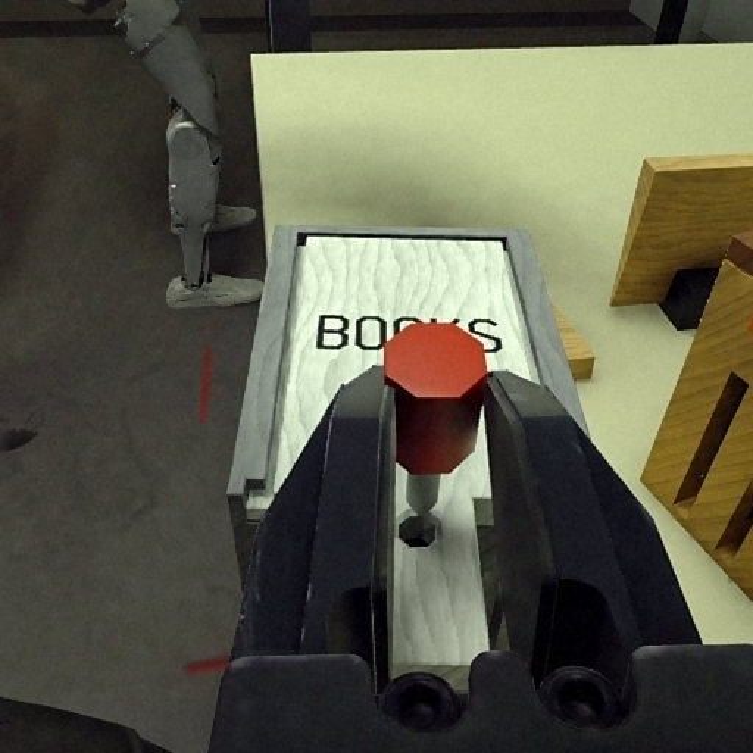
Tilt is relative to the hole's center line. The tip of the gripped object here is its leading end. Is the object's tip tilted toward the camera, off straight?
No.
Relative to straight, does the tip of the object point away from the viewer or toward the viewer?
away
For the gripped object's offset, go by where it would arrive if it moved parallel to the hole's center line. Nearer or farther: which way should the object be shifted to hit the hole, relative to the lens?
Nearer
